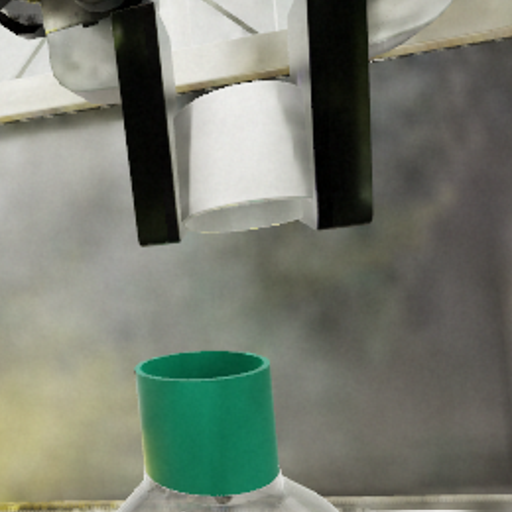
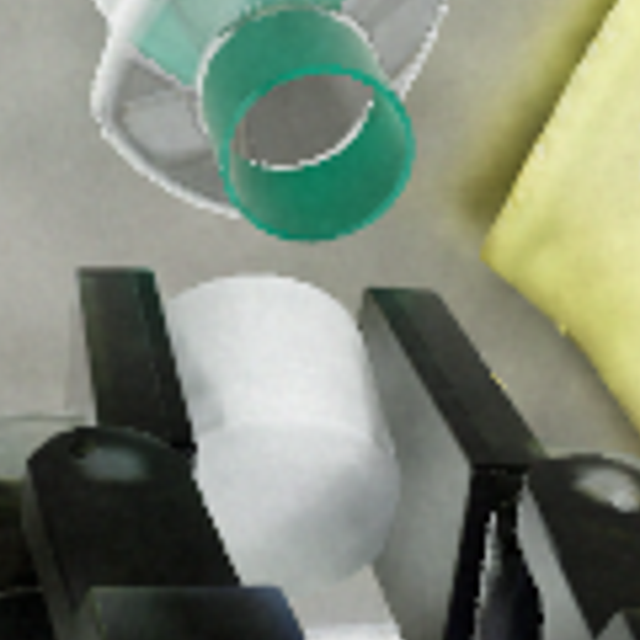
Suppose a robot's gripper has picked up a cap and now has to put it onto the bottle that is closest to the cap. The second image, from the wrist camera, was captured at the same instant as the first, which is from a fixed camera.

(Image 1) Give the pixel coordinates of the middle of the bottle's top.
(199, 363)
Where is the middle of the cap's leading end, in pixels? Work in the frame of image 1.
(248, 217)
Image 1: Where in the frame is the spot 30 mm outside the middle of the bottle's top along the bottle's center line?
(181, 170)
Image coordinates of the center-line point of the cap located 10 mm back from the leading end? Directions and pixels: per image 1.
(241, 161)
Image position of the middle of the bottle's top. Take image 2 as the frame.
(317, 156)
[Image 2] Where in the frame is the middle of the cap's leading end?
(243, 369)
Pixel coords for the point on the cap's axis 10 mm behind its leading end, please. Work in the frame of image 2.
(258, 444)
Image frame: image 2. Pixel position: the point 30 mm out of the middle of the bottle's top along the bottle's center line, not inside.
(379, 301)
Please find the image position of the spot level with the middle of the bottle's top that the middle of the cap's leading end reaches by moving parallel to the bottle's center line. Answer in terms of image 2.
(213, 257)
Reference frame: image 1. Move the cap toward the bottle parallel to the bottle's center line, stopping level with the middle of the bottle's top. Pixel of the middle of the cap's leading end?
(259, 345)
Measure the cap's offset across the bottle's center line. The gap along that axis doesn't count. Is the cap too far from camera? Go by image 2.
Yes
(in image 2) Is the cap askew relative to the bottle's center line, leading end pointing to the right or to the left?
right
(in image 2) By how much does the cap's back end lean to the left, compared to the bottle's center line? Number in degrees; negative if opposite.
3
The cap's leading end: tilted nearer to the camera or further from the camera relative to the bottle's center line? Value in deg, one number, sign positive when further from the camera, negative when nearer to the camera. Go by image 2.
-9
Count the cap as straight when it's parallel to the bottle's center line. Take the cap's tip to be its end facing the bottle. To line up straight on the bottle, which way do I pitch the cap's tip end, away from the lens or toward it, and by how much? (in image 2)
Away from the lens, 9°
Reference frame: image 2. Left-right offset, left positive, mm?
13.6 mm
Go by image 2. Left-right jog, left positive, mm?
-13.6 mm
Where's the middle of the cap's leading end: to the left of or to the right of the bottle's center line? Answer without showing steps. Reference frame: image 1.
right
